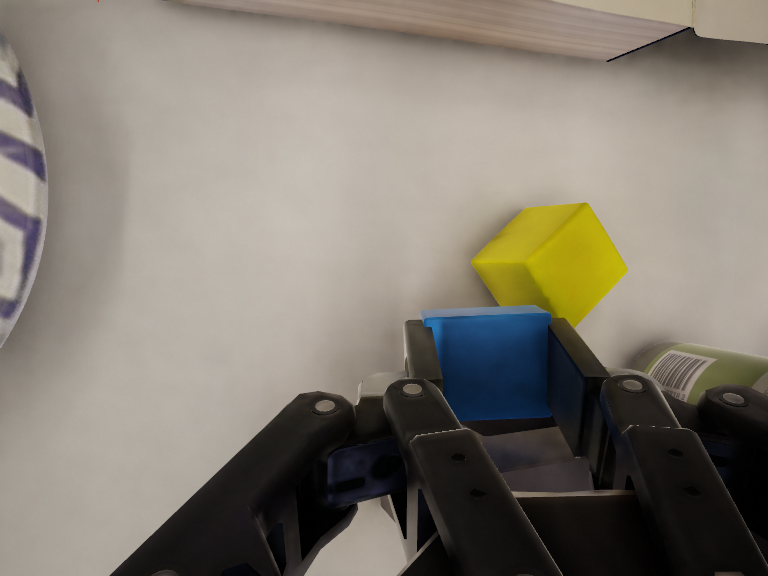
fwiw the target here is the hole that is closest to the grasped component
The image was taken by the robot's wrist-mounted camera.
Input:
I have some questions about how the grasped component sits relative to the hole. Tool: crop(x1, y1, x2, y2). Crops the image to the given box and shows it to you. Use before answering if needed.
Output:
crop(240, 190, 600, 550)
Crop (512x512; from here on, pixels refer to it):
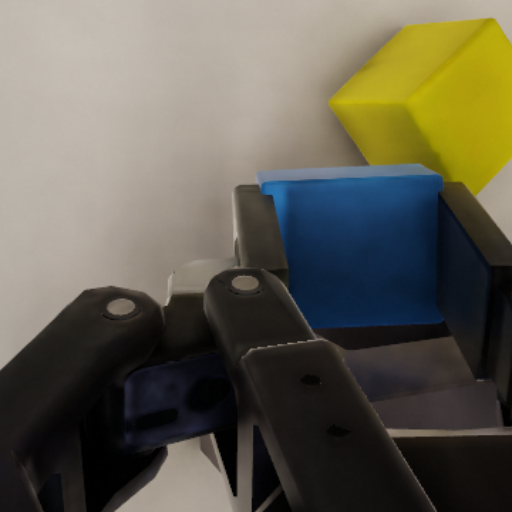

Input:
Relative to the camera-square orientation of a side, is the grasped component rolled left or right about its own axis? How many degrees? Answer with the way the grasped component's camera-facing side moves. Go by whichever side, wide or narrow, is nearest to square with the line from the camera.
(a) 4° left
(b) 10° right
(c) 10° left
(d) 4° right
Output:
b

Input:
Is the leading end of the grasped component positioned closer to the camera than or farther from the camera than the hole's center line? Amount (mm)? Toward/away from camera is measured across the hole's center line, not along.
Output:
Closer, 25 mm

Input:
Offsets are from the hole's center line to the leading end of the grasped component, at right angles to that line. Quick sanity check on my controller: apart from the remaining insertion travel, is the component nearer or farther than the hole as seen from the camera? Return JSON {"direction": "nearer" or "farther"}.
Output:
{"direction": "nearer"}

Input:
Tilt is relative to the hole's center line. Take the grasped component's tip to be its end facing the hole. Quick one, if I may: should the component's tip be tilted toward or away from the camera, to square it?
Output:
Toward

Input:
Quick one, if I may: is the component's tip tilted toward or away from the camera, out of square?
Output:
Away

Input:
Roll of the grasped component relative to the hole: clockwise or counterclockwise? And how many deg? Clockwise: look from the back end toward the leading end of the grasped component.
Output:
Clockwise, 19°
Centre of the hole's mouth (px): (400, 328)
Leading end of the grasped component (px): (348, 315)
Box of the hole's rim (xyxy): [306, 309, 497, 351]
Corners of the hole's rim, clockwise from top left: (306, 328), (445, 309), (497, 329), (347, 351)
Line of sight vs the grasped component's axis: 72°
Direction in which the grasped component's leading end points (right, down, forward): [0.04, 0.99, 0.12]
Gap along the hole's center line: 9 mm
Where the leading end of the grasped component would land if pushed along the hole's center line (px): (348, 360)
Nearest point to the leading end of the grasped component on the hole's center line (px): (399, 288)
